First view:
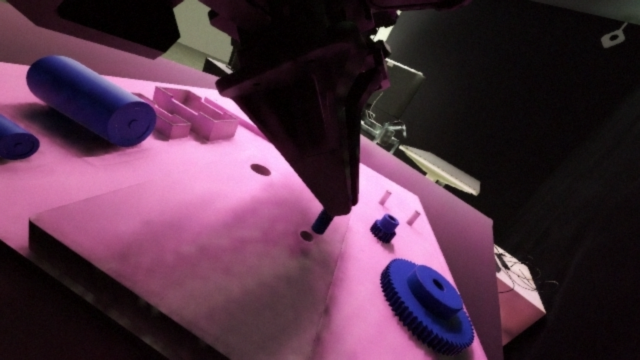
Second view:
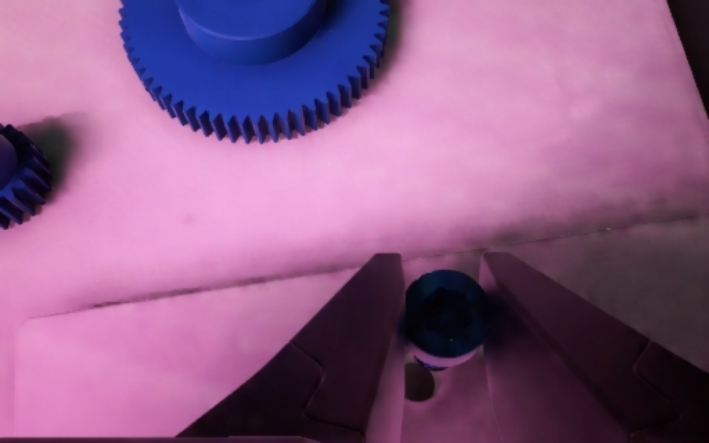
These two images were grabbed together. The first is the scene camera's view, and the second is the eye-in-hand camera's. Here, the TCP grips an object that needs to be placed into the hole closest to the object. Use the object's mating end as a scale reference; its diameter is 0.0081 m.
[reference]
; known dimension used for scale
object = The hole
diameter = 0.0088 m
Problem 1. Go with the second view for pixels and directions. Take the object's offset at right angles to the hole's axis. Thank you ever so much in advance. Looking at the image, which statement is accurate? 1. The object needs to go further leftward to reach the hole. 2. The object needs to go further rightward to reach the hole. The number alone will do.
1

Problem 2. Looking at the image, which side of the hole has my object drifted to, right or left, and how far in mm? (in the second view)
Right, 2.5 mm

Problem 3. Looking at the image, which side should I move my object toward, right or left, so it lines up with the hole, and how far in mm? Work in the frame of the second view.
Left, 2.5 mm

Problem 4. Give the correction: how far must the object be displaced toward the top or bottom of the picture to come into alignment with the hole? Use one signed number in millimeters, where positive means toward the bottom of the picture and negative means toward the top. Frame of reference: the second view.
+3.8 mm

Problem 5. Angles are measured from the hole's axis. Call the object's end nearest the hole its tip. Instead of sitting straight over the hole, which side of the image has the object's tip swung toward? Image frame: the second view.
Right
